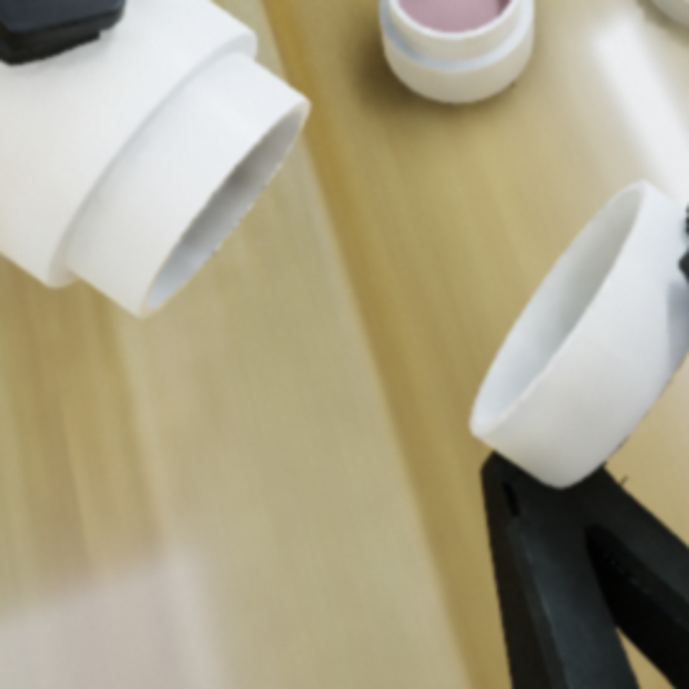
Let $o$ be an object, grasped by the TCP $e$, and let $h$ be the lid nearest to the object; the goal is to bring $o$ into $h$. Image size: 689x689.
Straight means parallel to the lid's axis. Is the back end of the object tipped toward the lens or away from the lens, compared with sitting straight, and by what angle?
Away from the lens, 5°

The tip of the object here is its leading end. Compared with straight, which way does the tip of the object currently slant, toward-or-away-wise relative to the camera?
Toward the camera
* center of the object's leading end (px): [228, 207]
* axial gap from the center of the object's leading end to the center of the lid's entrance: 35.4 mm

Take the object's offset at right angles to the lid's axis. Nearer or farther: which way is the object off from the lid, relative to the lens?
Farther

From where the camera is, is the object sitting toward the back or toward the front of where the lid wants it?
back
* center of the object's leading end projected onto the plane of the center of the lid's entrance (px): [493, 390]
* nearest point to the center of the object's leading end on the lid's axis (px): [293, 117]

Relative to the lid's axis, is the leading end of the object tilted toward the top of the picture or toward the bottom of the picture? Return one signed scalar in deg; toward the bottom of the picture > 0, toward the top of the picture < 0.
1

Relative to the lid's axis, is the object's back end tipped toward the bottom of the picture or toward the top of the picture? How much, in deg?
up, 1°
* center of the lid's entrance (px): [557, 302]
